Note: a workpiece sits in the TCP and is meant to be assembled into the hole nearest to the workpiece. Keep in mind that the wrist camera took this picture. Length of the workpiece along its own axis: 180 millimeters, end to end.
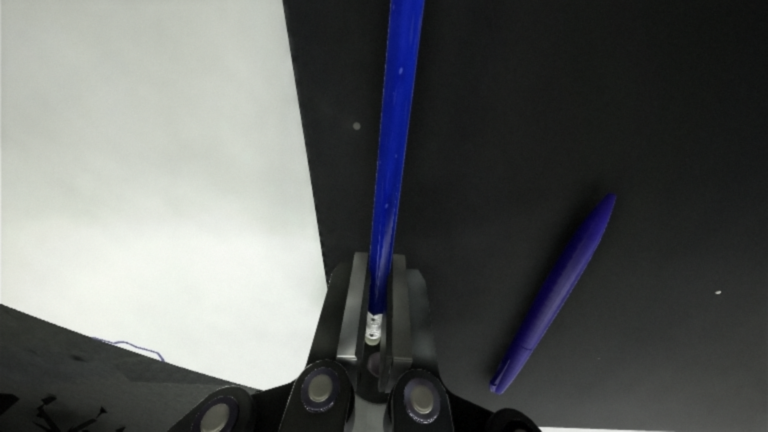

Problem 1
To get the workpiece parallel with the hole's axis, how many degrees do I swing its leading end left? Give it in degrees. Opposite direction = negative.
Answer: -1
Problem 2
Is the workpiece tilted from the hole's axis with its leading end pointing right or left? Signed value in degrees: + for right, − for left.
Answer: -1
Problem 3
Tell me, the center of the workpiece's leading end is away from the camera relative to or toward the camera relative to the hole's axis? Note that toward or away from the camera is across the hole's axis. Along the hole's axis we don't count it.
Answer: Away
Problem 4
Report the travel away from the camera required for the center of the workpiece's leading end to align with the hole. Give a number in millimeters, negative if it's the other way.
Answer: -3
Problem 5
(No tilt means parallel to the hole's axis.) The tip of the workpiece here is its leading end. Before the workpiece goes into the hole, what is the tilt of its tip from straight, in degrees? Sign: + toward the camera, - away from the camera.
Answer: +6°
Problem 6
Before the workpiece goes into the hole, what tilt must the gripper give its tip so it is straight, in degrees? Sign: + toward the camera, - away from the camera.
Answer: -6°
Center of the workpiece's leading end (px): (372, 341)
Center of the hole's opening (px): (379, 363)
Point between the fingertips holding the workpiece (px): (378, 269)
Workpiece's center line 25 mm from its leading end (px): (377, 290)
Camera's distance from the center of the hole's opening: 11.1 cm
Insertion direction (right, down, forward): [-0.06, 0.87, 0.50]
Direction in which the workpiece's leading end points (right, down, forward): [-0.09, 0.91, 0.41]
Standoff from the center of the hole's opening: 9 mm
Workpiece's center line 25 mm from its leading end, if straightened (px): (374, 296)
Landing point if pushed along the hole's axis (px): (371, 354)
